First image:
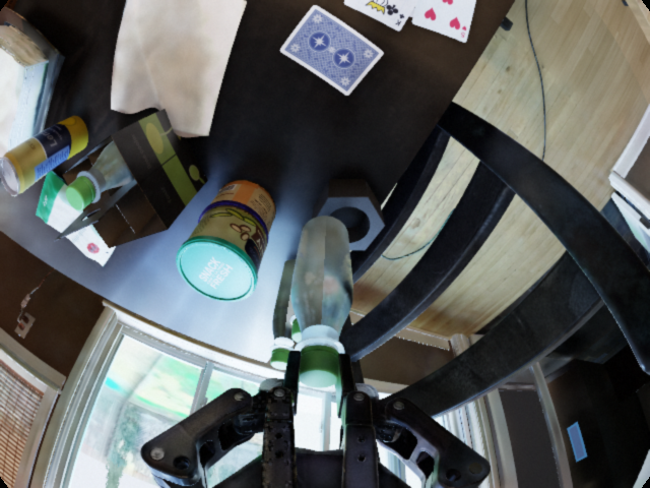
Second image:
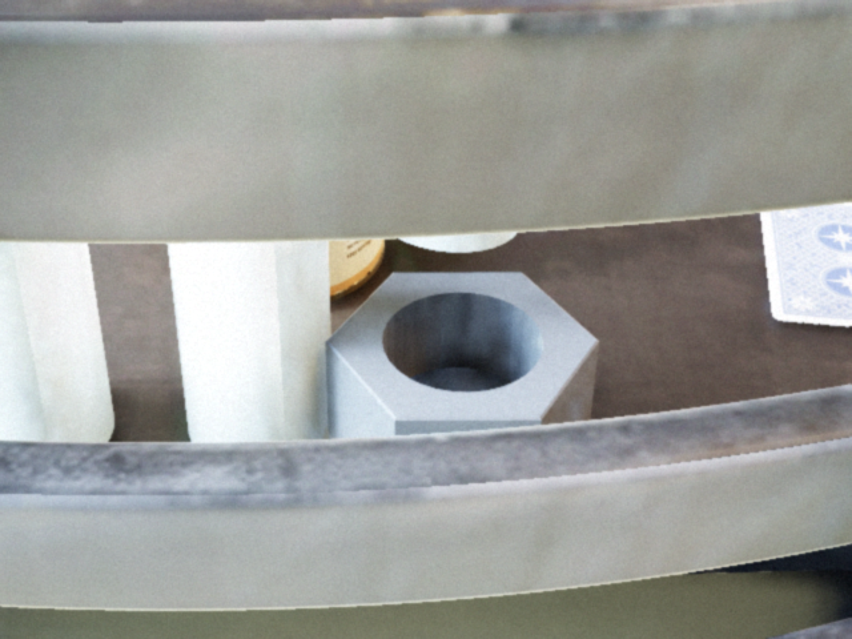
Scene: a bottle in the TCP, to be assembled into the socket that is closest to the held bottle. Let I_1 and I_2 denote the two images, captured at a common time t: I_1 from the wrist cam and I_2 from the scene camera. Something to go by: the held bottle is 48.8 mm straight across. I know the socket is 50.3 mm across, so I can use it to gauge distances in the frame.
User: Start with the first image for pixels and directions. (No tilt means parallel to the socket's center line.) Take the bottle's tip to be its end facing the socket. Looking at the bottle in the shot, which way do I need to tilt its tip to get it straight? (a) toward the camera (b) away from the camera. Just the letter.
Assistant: a

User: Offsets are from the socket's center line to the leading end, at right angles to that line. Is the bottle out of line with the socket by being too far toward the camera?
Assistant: Yes

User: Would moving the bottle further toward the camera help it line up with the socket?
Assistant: No

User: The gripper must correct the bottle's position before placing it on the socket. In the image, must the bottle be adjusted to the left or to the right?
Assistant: To the right
